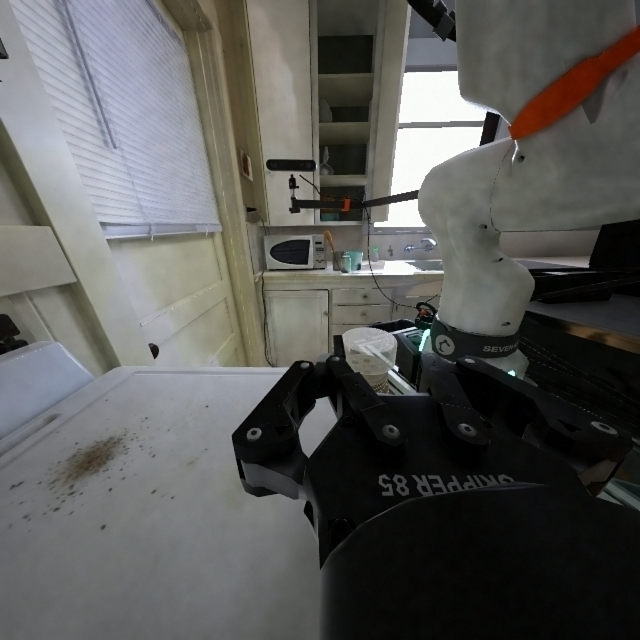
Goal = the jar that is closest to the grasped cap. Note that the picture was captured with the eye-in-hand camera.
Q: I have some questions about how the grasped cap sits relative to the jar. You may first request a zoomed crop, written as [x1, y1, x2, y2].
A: [310, 300, 420, 410]
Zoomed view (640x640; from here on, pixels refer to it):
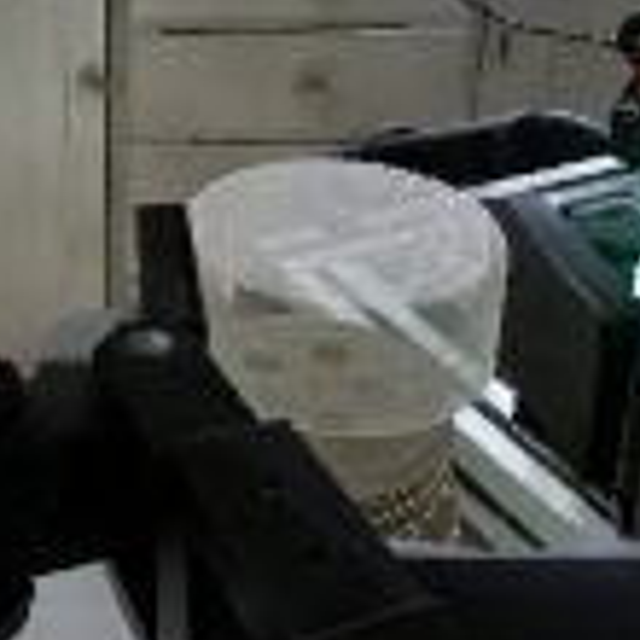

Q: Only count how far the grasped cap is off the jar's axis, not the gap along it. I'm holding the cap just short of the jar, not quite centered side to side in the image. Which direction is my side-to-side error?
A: Rightward.

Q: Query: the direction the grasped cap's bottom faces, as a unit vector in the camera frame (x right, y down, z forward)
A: [0.04, 0.92, 0.39]

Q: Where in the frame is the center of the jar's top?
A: (312, 384)

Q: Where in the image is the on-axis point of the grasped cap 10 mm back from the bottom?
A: (336, 276)

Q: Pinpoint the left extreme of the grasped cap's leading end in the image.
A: (179, 322)

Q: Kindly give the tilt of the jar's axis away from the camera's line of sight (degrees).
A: 54.3

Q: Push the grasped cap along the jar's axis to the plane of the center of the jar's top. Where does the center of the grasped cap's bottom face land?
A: (328, 387)

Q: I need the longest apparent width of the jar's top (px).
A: 278

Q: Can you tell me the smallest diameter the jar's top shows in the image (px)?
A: 162

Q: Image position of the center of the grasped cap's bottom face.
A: (332, 337)
